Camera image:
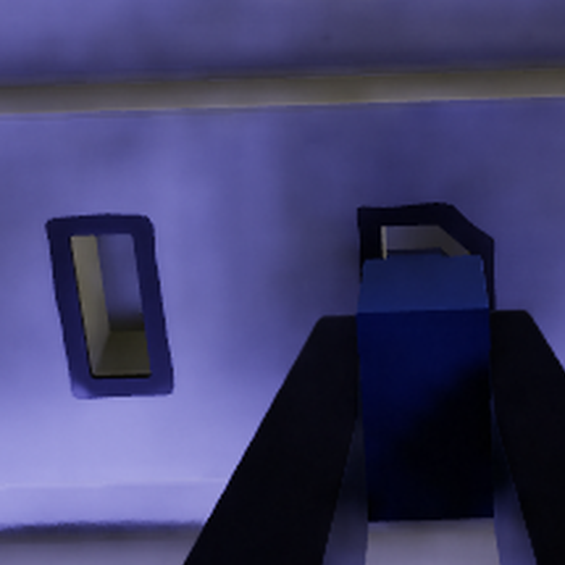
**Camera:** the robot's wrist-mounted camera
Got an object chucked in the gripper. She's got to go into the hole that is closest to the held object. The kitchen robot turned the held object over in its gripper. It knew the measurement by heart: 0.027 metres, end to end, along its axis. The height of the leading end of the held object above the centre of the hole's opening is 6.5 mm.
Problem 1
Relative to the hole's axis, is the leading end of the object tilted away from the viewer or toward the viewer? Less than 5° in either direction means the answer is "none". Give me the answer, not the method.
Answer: away
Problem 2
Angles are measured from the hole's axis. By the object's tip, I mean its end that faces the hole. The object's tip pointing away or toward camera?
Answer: away
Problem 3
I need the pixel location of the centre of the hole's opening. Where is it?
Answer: (427, 296)
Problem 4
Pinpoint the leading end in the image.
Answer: (425, 318)
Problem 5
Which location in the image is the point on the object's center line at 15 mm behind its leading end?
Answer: (426, 369)
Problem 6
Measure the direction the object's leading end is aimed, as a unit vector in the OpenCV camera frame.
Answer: [0.01, -0.23, 0.97]
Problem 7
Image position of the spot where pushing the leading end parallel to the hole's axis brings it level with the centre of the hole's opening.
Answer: (425, 290)
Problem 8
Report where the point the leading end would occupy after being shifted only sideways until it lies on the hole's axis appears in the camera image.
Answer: (427, 325)
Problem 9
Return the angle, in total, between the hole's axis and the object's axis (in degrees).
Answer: 11
